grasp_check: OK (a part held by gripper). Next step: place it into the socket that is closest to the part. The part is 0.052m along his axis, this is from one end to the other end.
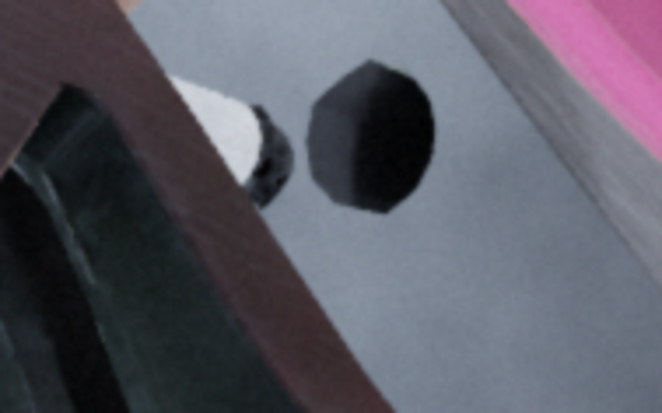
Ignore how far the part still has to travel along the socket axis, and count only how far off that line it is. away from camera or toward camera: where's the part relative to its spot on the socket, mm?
toward camera, 3 mm

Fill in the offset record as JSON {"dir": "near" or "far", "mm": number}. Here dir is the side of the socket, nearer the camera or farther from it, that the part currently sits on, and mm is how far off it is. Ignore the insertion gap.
{"dir": "near", "mm": 3}

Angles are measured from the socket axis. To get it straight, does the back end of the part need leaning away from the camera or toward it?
Toward the camera

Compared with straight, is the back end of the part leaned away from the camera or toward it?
Away from the camera

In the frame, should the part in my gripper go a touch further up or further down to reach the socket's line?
up

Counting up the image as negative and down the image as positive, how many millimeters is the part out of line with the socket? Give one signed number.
+4 mm

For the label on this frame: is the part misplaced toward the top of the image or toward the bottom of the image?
Bottom
